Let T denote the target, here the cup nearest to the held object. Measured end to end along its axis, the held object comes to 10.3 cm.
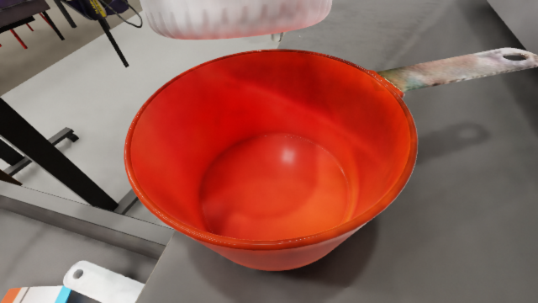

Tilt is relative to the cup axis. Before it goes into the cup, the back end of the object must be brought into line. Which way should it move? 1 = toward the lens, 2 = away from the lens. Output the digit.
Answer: 1
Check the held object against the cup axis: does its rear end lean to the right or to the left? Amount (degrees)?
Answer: Right, 2°
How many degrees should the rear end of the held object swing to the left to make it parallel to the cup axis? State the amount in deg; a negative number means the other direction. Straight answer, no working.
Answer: 2
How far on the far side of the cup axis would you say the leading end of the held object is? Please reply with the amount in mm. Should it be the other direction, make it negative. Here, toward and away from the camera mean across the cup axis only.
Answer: 14.2
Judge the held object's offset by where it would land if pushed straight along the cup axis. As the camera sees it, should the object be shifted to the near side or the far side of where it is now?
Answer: the near side
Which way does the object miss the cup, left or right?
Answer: left
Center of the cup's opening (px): [266, 112]
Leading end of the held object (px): [242, 25]
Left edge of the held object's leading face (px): [160, 33]
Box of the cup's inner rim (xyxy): [132, 51, 411, 239]
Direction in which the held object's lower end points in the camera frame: [0.07, 0.82, 0.57]
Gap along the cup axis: 23.3 mm
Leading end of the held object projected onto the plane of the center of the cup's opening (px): [252, 90]
